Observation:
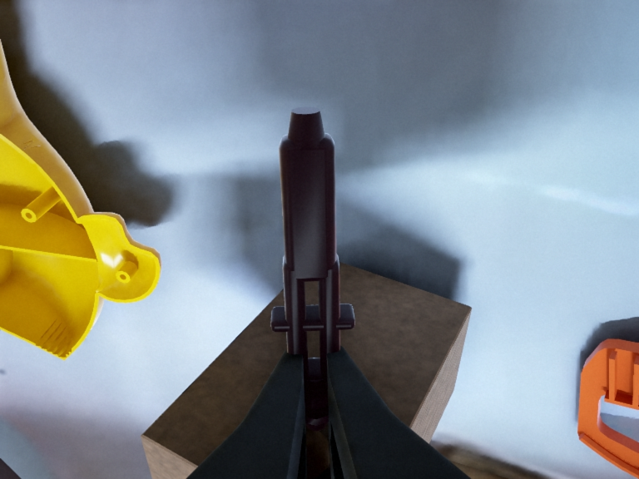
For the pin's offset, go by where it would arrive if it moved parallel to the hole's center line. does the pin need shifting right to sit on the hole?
no
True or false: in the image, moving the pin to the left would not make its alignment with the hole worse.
True
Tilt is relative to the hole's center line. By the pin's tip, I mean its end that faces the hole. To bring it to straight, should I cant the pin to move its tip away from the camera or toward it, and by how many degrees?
Tip away from the camera, 10°
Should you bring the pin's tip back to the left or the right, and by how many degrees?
The left, 2°
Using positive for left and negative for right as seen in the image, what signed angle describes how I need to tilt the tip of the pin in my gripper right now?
2°
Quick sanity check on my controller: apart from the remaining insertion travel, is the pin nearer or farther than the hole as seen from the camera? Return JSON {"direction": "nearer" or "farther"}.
{"direction": "farther"}
